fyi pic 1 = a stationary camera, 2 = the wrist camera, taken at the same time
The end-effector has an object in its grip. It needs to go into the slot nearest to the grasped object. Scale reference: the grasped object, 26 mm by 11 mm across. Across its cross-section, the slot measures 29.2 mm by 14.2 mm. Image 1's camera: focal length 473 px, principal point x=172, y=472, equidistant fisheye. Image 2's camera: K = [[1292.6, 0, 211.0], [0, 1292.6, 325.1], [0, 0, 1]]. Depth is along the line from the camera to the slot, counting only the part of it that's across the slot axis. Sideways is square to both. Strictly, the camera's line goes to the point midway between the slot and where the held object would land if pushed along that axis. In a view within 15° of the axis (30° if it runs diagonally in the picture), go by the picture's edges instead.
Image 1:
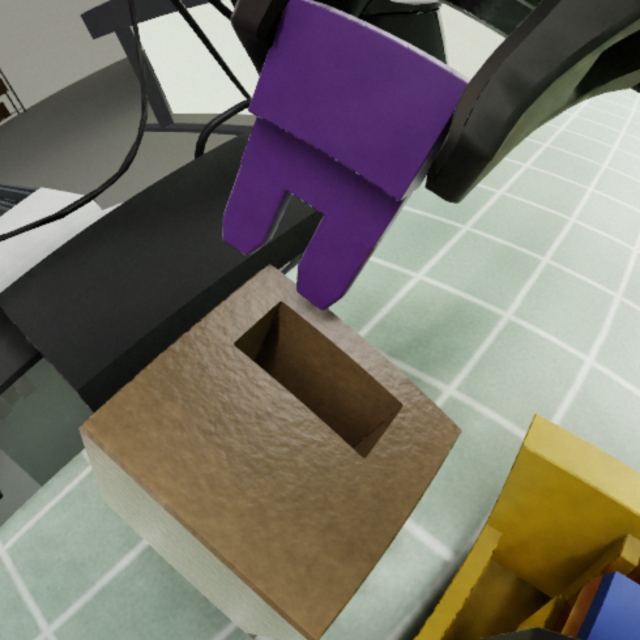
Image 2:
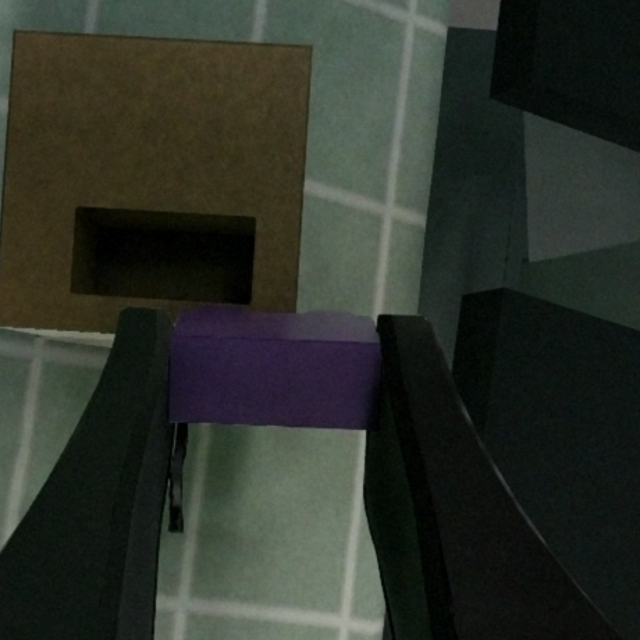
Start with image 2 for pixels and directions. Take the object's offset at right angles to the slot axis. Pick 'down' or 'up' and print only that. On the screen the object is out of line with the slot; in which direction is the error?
down

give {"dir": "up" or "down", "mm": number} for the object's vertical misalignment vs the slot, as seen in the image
{"dir": "down", "mm": 10}

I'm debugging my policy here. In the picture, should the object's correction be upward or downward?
Upward

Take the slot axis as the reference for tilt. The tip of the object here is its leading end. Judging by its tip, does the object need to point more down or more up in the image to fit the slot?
down

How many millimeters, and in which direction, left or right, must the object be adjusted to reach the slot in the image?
18 mm, left
